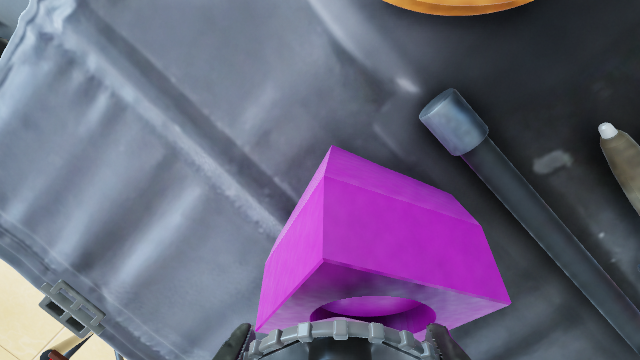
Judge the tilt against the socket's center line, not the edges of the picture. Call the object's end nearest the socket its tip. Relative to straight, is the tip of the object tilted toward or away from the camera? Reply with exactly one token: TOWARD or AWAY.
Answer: AWAY
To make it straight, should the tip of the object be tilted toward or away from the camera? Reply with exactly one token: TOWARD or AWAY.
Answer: TOWARD
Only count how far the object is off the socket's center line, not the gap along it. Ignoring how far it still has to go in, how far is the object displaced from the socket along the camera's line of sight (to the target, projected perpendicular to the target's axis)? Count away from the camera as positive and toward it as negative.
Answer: -14.8 mm
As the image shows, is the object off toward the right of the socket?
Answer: No
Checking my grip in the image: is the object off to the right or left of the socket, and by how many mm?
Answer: Left, 10.6 mm
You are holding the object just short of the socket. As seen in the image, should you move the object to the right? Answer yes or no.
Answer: Yes
